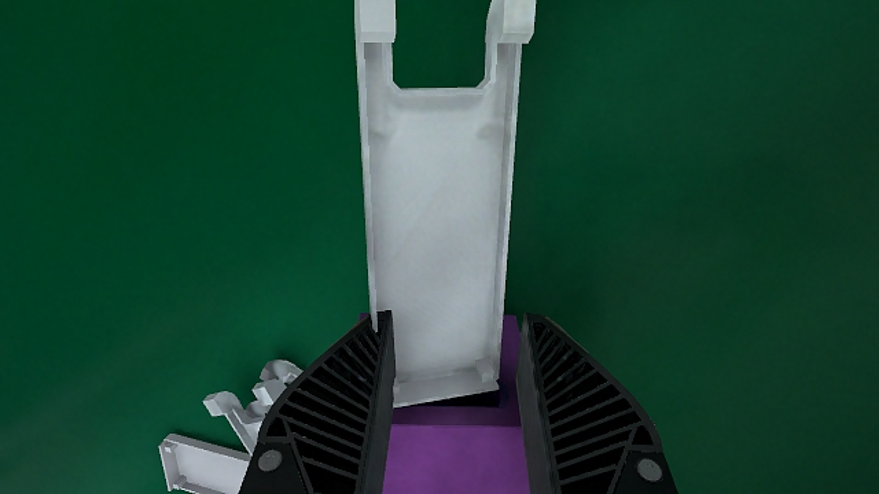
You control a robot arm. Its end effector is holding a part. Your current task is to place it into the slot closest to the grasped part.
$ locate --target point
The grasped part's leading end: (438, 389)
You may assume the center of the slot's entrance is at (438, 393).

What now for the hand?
Roll the part 15° clockwise, as seen from its rear end. Shift the part 3 mm away from the viewer. Then guide it straight in.

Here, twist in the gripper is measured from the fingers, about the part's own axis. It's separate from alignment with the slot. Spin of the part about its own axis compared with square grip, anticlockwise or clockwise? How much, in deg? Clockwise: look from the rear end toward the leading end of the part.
17° anticlockwise

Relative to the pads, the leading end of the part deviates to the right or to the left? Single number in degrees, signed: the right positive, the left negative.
0
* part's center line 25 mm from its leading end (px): (439, 317)
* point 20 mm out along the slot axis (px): (439, 338)
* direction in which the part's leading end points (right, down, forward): [-0.01, 0.92, 0.40]
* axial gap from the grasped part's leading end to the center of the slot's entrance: 4 mm
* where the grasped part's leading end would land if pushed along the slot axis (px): (438, 399)
